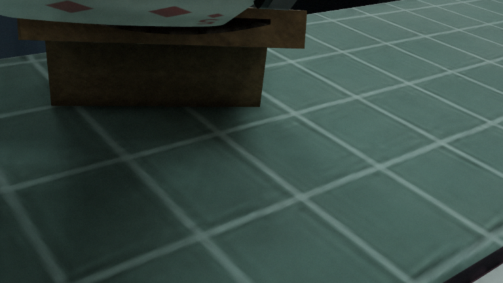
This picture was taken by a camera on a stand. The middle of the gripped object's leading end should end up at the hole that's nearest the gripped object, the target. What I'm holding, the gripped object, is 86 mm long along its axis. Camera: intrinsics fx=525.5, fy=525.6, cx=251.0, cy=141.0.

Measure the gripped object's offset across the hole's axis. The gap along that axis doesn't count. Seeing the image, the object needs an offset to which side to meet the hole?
The right
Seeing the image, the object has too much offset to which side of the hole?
The left
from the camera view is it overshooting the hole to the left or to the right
to the left
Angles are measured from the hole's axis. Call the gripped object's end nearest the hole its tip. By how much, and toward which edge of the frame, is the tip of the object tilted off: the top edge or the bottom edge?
11° toward the bottom edge
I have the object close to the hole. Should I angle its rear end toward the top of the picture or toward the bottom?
Bottom
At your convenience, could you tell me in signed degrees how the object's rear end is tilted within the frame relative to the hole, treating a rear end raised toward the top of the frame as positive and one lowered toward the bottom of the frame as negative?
+11°
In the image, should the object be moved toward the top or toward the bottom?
Bottom
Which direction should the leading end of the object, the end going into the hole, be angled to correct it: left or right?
right
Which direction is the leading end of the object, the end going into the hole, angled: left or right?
left
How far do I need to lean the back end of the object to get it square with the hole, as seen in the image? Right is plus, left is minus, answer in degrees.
-4°
